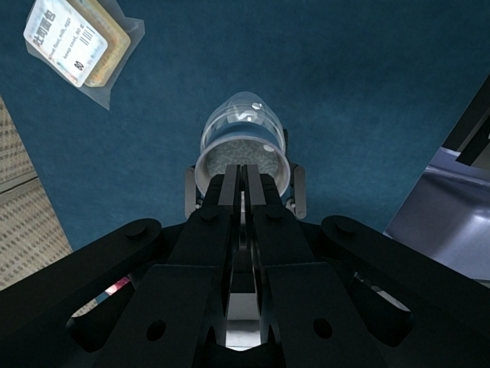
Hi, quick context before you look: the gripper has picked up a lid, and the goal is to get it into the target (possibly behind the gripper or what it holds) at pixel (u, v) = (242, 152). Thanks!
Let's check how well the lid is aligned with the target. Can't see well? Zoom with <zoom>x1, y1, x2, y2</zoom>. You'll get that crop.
<zoom>190, 50, 340, 200</zoom>
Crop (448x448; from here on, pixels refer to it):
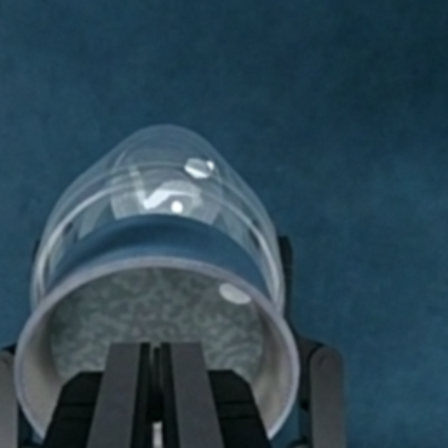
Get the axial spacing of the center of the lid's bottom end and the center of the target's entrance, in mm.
18.3
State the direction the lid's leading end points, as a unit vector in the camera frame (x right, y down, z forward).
[-0.01, -0.65, 0.76]
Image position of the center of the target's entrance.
(157, 307)
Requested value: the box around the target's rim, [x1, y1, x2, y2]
[45, 188, 270, 405]
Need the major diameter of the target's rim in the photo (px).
226
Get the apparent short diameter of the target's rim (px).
213
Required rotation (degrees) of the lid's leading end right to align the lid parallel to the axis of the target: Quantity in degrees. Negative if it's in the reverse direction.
2
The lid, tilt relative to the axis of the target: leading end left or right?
Left
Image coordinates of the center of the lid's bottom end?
(157, 324)
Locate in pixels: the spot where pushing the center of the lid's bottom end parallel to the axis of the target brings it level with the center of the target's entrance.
(158, 296)
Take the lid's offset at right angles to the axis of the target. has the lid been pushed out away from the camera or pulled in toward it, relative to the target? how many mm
pulled in toward the camera, 2.9 mm
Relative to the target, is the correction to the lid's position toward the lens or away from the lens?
Away from the lens
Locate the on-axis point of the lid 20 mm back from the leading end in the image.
(156, 383)
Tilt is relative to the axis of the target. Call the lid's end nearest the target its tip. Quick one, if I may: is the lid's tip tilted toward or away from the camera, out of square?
Toward
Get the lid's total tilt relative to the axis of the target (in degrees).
11
